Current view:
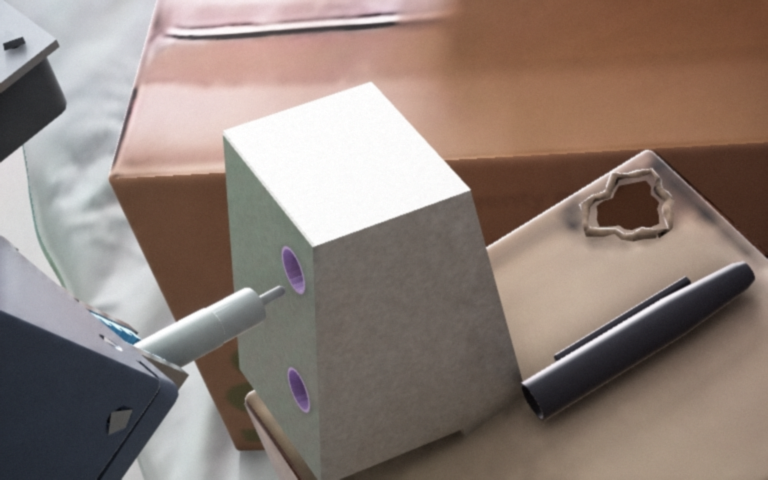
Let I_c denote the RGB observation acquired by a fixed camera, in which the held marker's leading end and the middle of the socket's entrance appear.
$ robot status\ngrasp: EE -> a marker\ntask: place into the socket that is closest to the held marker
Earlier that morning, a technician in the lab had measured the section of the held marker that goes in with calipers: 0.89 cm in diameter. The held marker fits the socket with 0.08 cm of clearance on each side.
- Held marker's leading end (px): [284, 289]
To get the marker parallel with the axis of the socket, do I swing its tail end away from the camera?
Yes
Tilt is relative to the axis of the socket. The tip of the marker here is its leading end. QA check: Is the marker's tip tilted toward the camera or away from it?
The tip is tilted 14° away from the camera.
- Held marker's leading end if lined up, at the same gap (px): [281, 274]
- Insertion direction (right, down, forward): [0.88, -0.32, 0.36]
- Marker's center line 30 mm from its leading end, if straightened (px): [167, 331]
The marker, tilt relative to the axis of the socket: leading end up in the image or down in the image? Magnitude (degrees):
Up, 7°
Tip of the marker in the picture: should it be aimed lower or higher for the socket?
lower
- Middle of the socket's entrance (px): [293, 270]
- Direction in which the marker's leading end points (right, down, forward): [0.72, -0.39, 0.57]
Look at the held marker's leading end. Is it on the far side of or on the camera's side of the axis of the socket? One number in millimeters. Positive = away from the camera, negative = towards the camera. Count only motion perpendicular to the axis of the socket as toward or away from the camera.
2
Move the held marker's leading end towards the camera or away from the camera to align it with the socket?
Towards
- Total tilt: 16°
